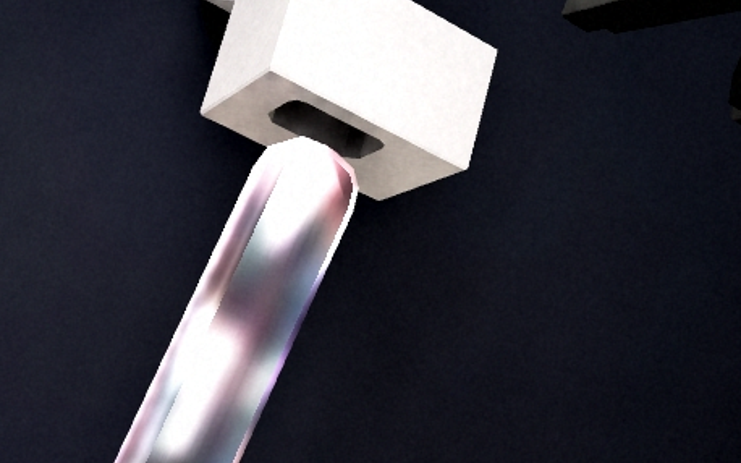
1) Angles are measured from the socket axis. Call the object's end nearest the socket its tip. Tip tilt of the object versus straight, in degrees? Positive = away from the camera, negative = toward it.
-4.0°
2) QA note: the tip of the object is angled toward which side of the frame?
Right
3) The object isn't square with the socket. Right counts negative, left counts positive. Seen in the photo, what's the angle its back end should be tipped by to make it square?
-8.6°
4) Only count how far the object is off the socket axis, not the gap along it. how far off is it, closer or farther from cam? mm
closer, 13.4 mm
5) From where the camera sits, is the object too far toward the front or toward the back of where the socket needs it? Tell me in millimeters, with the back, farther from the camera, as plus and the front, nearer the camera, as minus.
-13.4 mm
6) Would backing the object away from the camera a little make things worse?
No
